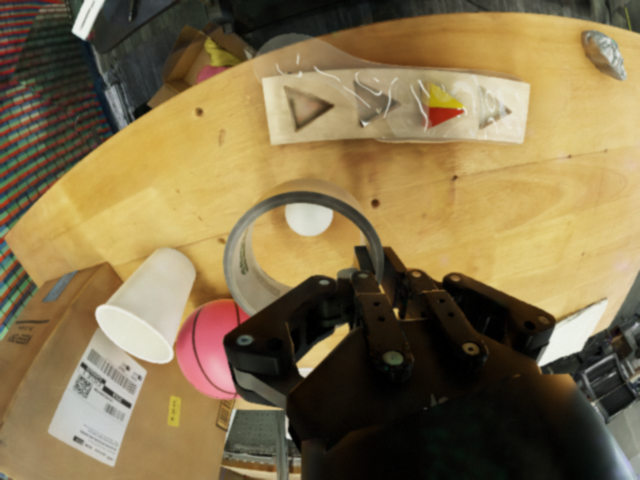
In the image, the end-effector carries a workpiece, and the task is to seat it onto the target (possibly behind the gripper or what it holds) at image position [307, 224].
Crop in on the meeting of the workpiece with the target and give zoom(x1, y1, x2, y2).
zoom(200, 90, 420, 310)
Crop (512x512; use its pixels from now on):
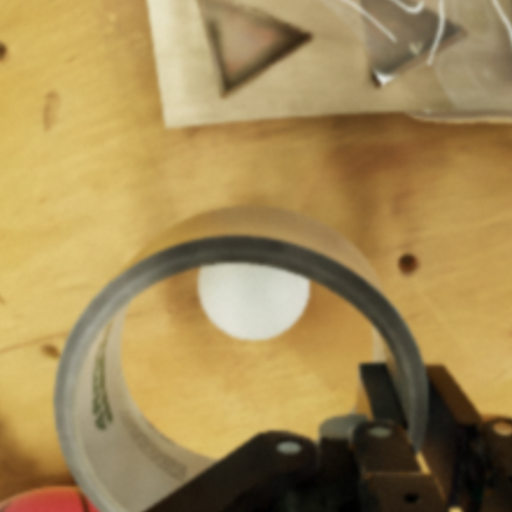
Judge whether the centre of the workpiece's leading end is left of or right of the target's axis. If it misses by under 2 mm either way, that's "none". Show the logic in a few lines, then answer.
Leading end at [243, 349], target at [249, 312]
Gap along the axis ≈ 20.9 mm
Pushed straight on, it lands at [249, 313]
Its miss has a component of 0.4 px left
Scale that way ≈ 3.01 px/mm
Offset = 0.4 / 3.01 = 0.1 mm
So: none
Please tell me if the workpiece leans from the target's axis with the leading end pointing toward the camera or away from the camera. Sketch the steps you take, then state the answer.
Leading end at [243, 349]
30 mm back along its center line: [237, 389]
If it were straight, that would be at [234, 413]
The difference has a component of 21.8 px toward the camera
At about 2.88 px/mm, that's 21.8 / 2.88 = 7.6 mm
Its rear end leans asin(7.6 / 30) = 15° that way, so its leading end points away from the camera
So: Away
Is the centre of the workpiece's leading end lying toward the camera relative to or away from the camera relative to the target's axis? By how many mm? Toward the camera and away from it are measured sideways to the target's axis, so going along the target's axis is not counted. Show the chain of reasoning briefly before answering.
Leading end at [243, 349], target at [249, 312]
Gap along the axis ≈ 20.9 mm
Pushed straight on, it lands at [249, 313]
Its miss has a component of 0.8 px away from the camera
Scale that way ≈ 2.55 px/mm
Offset = 0.8 / 2.55 = 0.3 mm
So: Away, 0.3 mm
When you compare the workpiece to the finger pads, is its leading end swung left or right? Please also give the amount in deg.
0°
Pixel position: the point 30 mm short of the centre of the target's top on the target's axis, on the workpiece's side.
[241, 366]
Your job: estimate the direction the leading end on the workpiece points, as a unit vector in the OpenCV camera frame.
[0.00, -0.35, 0.94]
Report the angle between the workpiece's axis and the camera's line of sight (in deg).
21°
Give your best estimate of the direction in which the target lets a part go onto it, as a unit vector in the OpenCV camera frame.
[0.04, -0.57, 0.82]
